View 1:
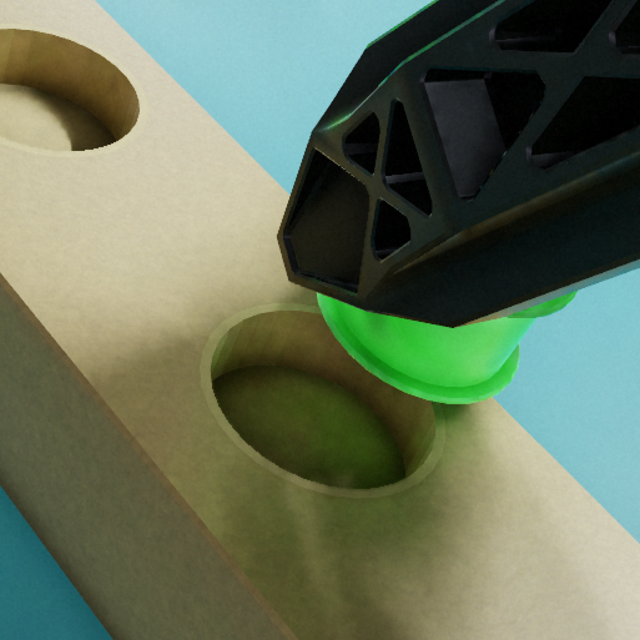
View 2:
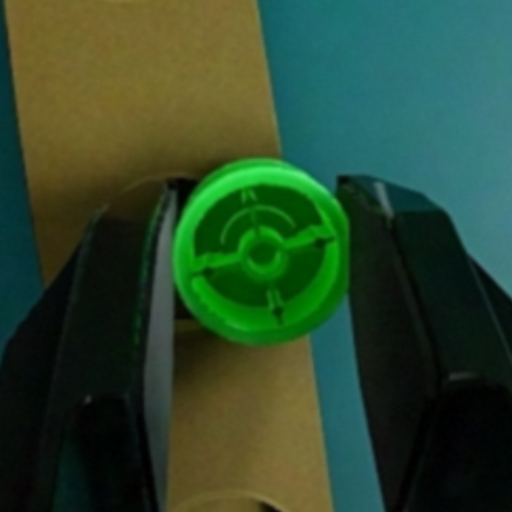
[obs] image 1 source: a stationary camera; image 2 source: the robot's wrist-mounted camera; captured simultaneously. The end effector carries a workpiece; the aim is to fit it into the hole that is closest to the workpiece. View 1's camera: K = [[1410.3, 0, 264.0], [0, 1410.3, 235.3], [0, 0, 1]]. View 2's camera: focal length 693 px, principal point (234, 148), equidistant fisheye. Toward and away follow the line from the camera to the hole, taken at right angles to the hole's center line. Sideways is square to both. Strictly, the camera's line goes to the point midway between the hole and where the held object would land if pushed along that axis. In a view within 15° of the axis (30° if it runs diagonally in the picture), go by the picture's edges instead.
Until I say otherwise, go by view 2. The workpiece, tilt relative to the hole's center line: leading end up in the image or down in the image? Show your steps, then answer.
Leading end at (258, 238)
10 mm back along its center line: (262, 250)
If it were straight, that would be at (260, 245)
The difference has a component of 5.4 px down in the image
At about 6.57 px/mm, that's 5.4 / 6.57 = 0.8 mm
Its tail end leans asin(0.8 / 10) = 5° that way, so its leading end points up in the image
So: up

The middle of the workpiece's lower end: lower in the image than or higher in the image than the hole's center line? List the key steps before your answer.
Leading end at (258, 238), hole at (176, 256)
Gap along the axis ≈ 5.6 mm
Pushed straight in, it lands at (257, 234)
Its miss has a component of 21.6 px up in the image
Scale that way ≈ 5.72 px/mm
Offset = 21.6 / 5.72 = 3.8 mm
So: higher
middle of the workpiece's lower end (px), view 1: (417, 317)
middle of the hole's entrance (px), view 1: (324, 394)
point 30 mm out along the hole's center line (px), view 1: (421, 195)
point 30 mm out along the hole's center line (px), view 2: (156, 286)
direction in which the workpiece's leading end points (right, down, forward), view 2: [-0.02, -0.06, 1.00]
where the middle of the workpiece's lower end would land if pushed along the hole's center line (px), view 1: (400, 349)

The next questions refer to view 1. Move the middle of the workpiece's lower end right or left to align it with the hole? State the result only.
left

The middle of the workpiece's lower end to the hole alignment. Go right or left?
left
